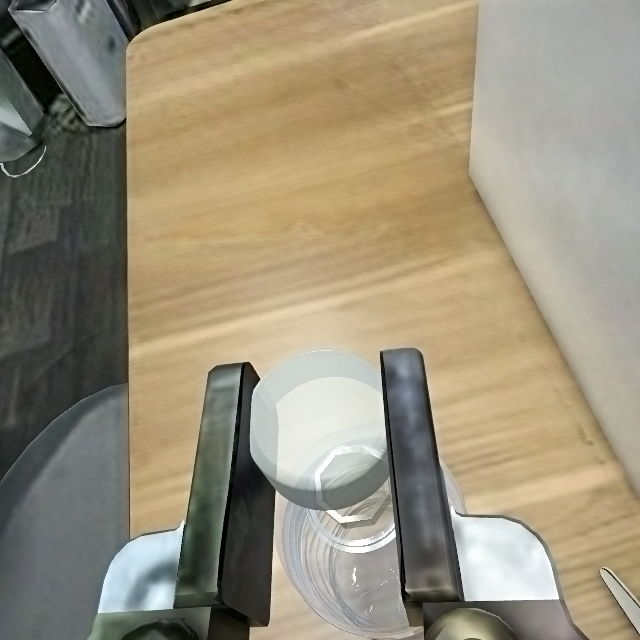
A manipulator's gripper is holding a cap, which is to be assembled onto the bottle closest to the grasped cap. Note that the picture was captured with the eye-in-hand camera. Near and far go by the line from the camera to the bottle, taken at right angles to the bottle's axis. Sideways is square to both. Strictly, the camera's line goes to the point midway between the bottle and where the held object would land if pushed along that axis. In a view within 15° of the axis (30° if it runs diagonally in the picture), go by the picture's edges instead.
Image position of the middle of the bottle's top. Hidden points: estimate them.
(351, 483)

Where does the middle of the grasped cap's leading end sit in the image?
(328, 438)

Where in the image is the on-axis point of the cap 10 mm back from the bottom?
(318, 413)

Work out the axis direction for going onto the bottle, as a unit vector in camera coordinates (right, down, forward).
[0.18, 0.52, 0.83]

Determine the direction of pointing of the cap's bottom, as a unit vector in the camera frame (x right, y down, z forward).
[0.18, 0.59, 0.79]

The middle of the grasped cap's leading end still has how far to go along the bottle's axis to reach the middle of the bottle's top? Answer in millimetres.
49.1 mm

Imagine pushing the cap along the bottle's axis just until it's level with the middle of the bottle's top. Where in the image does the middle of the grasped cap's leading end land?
(361, 503)

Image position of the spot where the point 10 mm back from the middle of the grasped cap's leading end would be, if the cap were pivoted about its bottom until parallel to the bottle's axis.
(318, 417)

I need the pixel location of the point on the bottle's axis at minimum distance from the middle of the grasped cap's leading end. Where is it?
(315, 412)

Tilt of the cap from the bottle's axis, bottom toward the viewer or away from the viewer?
toward

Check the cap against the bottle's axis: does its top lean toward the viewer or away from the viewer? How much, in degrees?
4° away

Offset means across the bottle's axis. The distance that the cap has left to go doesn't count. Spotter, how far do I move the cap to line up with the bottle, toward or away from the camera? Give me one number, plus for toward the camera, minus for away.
-5.8 mm

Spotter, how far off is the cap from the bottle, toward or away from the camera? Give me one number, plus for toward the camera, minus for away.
+5.8 mm

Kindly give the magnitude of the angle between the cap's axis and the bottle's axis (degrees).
5
